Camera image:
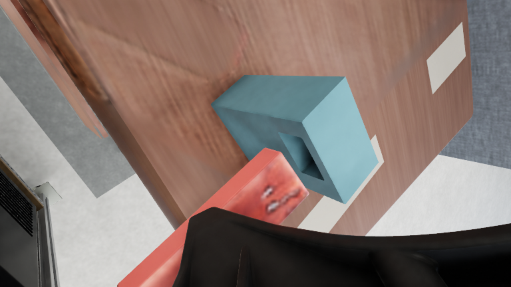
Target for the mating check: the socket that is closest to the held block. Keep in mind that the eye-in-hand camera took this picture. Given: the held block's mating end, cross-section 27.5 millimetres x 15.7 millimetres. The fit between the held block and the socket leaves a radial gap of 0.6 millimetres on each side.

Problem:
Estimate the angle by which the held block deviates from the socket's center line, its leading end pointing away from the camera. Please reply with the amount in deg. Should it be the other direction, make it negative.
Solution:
-3

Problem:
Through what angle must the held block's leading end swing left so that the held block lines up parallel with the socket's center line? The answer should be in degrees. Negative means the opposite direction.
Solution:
3

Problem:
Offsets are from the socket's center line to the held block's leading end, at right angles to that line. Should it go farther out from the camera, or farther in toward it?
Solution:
Farther in toward the camera, 1.9 mm.

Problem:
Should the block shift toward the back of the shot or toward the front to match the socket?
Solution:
Toward the front

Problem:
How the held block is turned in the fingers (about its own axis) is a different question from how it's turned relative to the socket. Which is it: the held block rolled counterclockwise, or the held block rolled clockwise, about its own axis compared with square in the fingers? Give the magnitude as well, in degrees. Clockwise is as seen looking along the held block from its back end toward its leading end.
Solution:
11° counterclockwise

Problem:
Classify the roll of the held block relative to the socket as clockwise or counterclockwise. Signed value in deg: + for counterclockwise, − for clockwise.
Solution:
8
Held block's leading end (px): (287, 169)
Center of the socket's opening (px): (301, 156)
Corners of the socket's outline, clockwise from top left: (277, 131), (301, 137), (325, 181), (301, 172)
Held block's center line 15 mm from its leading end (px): (265, 191)
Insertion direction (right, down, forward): [0.67, -0.67, 0.33]
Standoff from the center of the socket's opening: 8.9 mm
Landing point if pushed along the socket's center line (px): (299, 157)
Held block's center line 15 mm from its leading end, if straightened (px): (267, 192)
